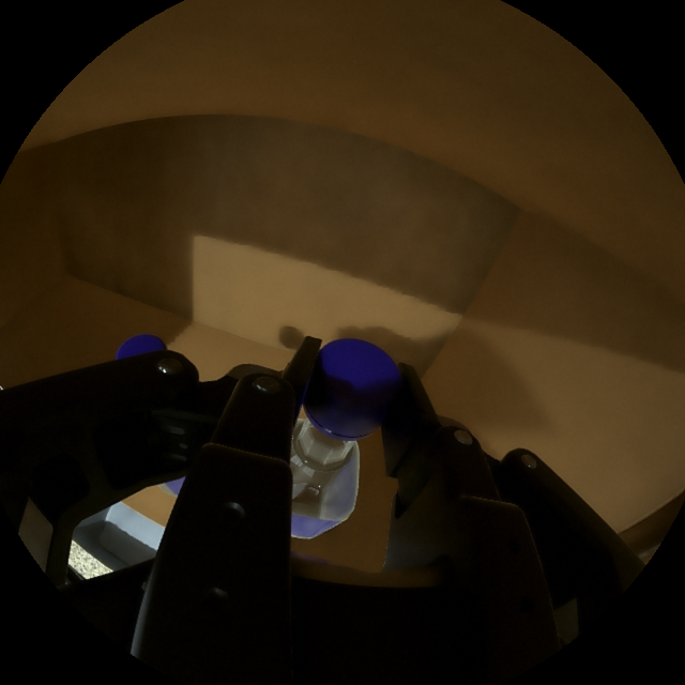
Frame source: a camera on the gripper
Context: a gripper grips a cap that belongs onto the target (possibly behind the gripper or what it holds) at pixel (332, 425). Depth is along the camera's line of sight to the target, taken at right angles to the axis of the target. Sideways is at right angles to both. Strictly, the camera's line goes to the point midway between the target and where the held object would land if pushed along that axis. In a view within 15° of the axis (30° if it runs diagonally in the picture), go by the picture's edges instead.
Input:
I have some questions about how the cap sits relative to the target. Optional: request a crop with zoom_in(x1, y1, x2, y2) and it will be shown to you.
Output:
zoom_in(240, 330, 440, 530)
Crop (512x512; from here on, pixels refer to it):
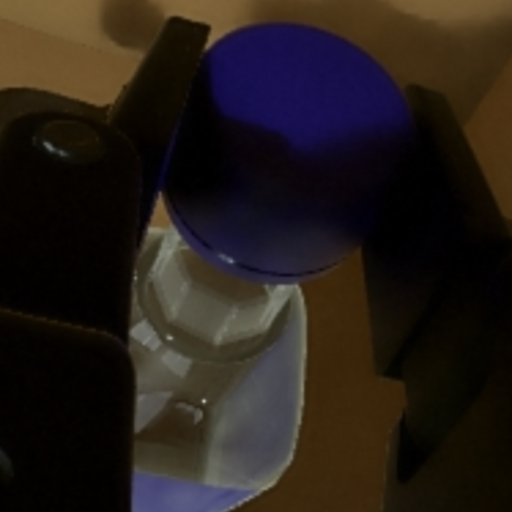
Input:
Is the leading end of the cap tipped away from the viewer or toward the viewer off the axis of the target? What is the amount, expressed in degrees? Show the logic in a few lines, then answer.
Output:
Leading end at (267, 184)
20 mm back along its center line: (311, 101)
If it were straight, that would be at (315, 88)
The difference has a component of 11.9 px toward the viewer
At about 5.5 px/mm, that's 11.9 / 5.5 = 2.2 mm
Its back end leans asin(2.2 / 20) = 6° that way, so its leading end points away from the viewer
Final answer: away, 6°
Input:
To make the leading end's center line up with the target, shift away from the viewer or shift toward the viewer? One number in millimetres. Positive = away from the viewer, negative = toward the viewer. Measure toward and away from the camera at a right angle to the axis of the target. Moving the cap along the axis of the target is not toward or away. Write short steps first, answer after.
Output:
Leading end at (267, 184), target at (238, 244)
Gap along the axis ≈ 24.8 mm
Pushed straight on, it lands at (225, 267)
Its miss has a component of 26.7 px toward the viewer
Scale that way ≈ 4.78 px/mm
Offset = 26.7 / 4.78 = 5.6 mm
Final answer: +5.6
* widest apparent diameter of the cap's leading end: 216 px
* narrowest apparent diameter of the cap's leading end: 178 px
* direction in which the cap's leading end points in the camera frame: [-0.26, 0.67, 0.70]
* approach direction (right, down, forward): [-0.28, 0.74, 0.62]
